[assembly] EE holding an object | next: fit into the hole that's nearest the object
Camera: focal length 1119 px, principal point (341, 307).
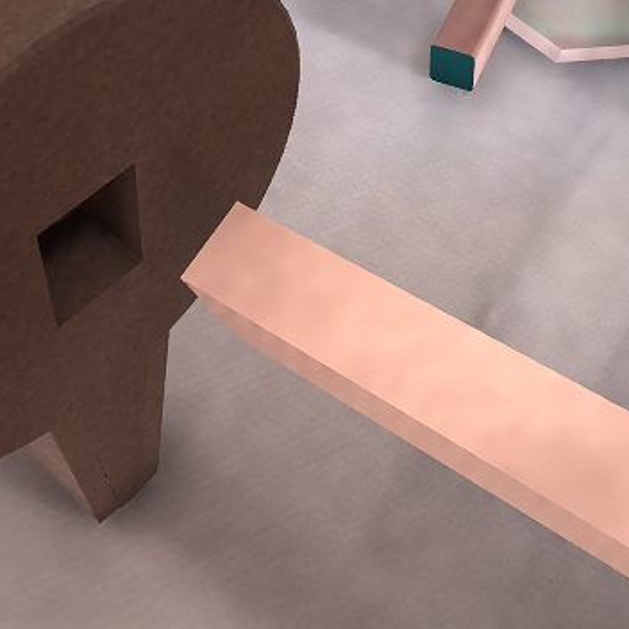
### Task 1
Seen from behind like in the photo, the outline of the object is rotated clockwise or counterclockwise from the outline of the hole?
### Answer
counterclockwise
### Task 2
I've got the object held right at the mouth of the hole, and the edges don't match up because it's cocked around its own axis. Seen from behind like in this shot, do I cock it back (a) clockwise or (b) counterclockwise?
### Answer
a
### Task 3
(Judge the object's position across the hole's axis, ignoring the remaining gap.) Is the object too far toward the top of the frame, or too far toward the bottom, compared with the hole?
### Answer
Too far toward the top
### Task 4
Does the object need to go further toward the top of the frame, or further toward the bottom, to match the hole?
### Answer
Further toward the bottom
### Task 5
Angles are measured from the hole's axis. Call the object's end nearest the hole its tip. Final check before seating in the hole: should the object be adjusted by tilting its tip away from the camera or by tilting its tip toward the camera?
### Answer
It should be adjusted by tilting its tip 13° toward the camera.
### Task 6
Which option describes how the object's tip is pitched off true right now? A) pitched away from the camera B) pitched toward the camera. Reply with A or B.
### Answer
A
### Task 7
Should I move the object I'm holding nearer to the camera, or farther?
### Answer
I should move it nearer.
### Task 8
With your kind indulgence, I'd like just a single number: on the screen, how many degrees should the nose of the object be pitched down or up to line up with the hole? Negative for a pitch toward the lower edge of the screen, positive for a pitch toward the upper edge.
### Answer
+8°
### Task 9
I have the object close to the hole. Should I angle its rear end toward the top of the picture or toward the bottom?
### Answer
Bottom
